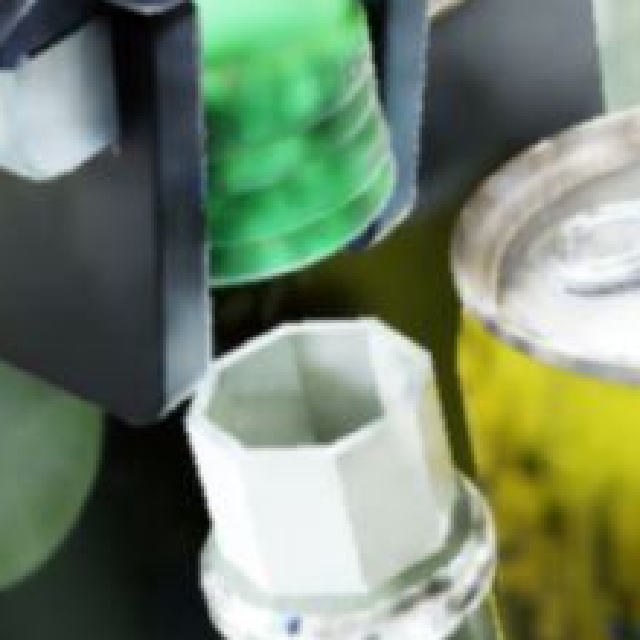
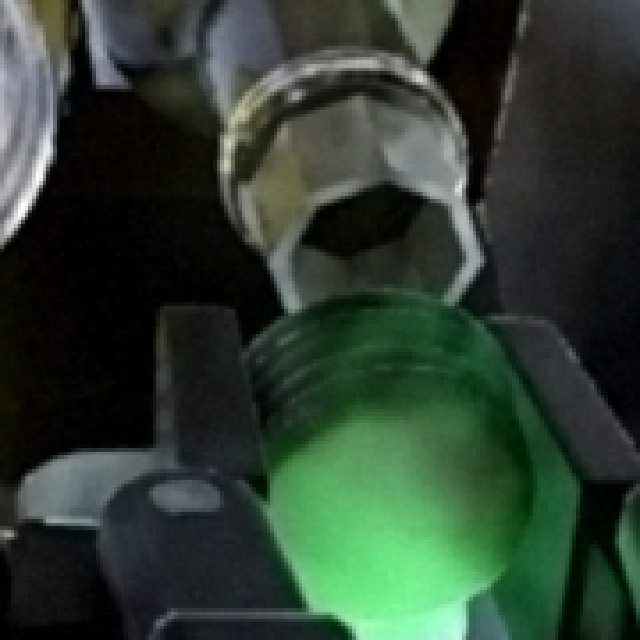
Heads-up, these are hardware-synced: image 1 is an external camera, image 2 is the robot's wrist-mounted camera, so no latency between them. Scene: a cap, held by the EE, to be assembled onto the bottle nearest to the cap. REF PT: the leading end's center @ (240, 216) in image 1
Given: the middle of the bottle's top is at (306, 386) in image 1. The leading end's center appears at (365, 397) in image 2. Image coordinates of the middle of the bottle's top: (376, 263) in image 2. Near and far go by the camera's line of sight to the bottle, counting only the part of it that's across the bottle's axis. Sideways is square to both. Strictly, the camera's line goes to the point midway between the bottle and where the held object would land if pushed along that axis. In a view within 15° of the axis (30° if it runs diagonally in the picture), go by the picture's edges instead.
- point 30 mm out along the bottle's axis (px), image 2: (443, 466)
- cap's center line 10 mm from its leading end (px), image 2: (379, 469)
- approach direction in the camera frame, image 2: [-0.04, -0.54, 0.84]
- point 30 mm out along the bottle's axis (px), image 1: (230, 62)
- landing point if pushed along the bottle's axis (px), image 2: (339, 310)

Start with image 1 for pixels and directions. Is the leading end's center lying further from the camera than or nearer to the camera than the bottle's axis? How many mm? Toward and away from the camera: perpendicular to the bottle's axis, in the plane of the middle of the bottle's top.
6 mm further

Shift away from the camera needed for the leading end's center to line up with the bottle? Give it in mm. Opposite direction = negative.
-6

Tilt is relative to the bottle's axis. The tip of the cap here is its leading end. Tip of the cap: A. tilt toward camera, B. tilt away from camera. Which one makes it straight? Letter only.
B

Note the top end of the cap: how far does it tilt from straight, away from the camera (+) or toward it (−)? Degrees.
3°

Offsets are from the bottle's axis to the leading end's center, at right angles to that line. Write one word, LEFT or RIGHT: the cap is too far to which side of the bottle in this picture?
LEFT

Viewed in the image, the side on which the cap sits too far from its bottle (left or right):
Left

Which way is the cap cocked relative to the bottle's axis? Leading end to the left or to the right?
left

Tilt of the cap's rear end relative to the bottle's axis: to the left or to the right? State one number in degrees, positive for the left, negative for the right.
-2
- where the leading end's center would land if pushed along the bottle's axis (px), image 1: (273, 355)
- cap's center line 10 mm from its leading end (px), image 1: (217, 105)
